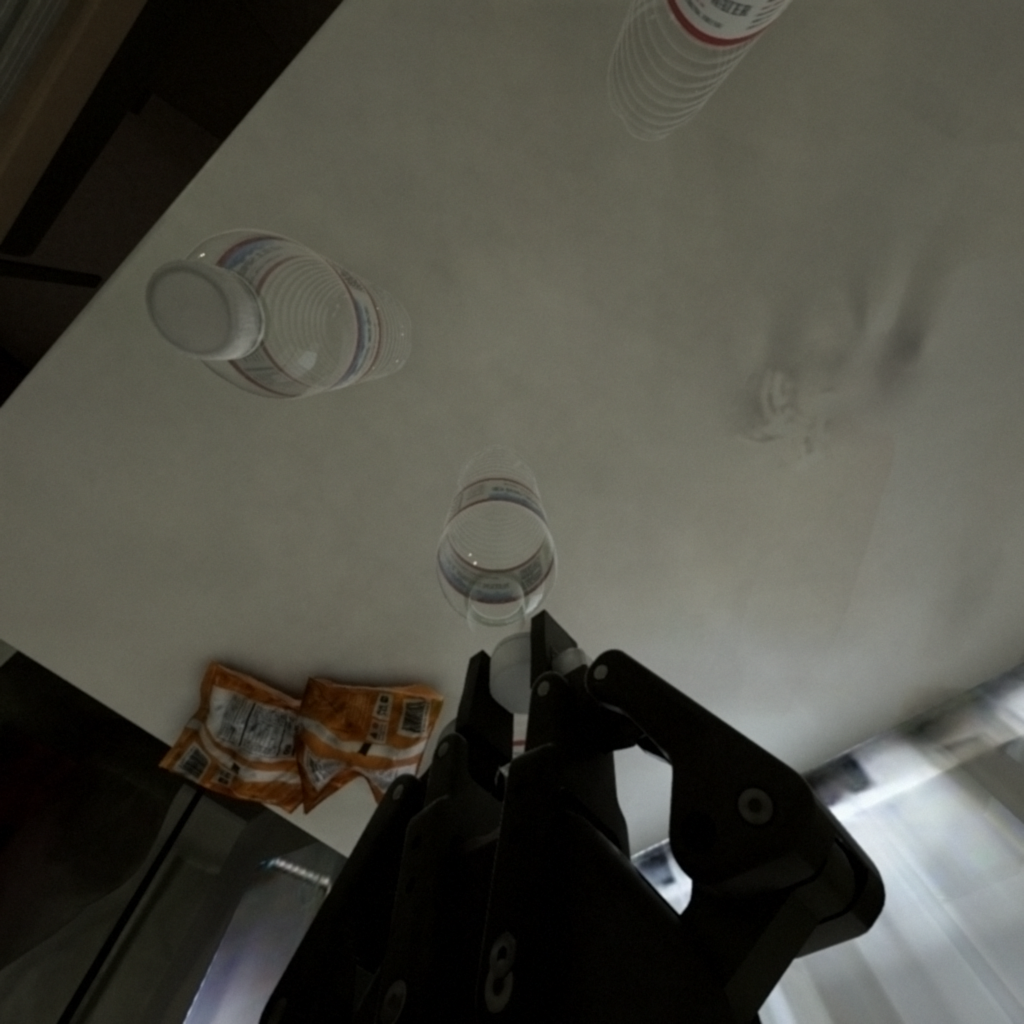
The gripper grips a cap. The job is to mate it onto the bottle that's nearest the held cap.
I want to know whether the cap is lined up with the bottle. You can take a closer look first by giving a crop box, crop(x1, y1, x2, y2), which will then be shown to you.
crop(440, 510, 670, 740)
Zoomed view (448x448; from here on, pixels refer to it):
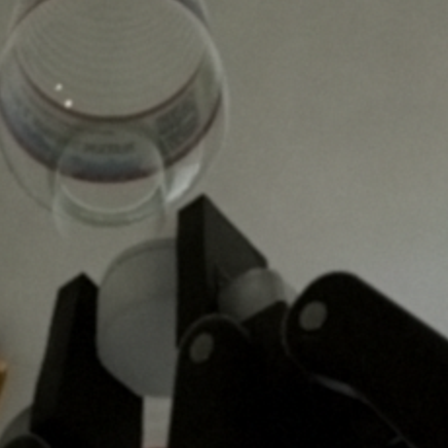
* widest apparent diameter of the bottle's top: 129 px
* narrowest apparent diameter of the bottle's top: 110 px
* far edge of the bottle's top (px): (113, 228)
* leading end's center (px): (167, 293)
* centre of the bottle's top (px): (110, 174)
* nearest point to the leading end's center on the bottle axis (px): (110, 246)
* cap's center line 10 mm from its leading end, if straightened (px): (170, 328)
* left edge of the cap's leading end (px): (98, 294)
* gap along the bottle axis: 25.6 mm
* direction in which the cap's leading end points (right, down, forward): [0.01, -0.39, 0.92]
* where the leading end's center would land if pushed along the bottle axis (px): (160, 216)
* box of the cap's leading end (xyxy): [99, 237, 235, 344]
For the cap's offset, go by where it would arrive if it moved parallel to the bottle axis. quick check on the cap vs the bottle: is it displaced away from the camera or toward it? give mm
away from the camera, 12.2 mm
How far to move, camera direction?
12.2 mm toward the camera.
